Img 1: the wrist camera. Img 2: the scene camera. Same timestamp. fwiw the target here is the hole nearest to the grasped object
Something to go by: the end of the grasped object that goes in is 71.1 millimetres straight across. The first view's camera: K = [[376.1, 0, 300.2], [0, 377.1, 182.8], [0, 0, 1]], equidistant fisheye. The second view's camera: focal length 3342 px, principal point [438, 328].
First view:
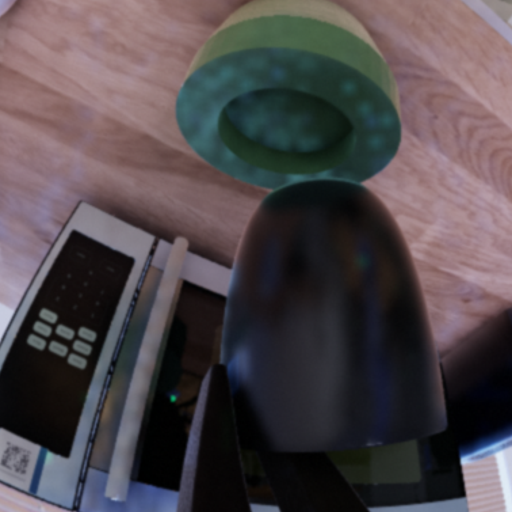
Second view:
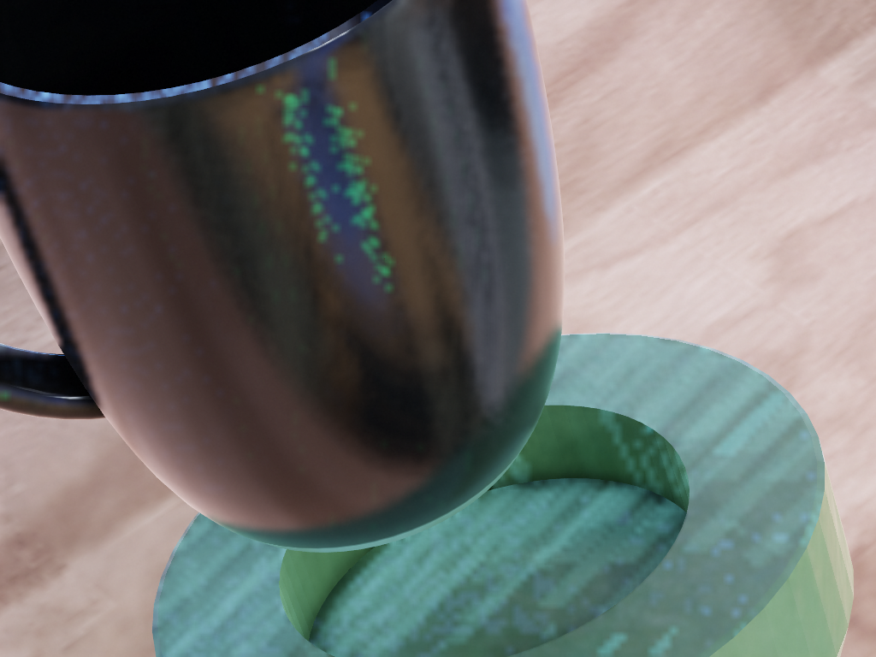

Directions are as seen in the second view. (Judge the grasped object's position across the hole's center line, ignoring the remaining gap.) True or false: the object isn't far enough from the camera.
True
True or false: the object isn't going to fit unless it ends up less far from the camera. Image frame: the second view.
False
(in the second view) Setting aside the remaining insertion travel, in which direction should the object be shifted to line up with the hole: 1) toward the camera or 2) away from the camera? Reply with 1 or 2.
2
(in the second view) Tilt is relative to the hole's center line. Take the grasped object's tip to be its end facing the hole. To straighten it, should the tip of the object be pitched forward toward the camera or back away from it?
The tip should be pitched forward toward the camera.
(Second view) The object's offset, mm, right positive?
-12.4 mm
